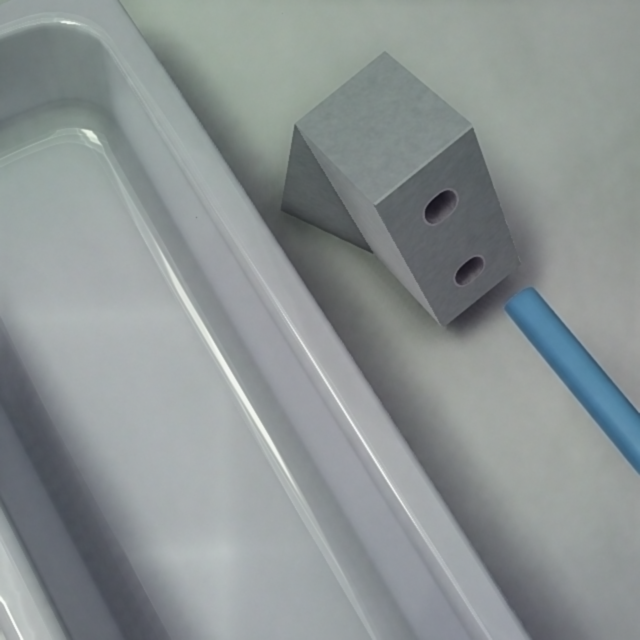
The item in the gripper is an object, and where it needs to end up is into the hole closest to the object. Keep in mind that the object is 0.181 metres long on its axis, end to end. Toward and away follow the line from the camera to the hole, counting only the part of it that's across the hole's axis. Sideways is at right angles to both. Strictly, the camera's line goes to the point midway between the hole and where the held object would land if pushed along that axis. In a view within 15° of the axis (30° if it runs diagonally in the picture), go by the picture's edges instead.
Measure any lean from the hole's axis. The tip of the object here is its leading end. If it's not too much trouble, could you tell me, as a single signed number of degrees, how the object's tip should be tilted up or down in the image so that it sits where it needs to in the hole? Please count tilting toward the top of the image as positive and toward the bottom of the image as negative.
-6°

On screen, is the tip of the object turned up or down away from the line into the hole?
up

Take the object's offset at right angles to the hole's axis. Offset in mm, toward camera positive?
8.1 mm
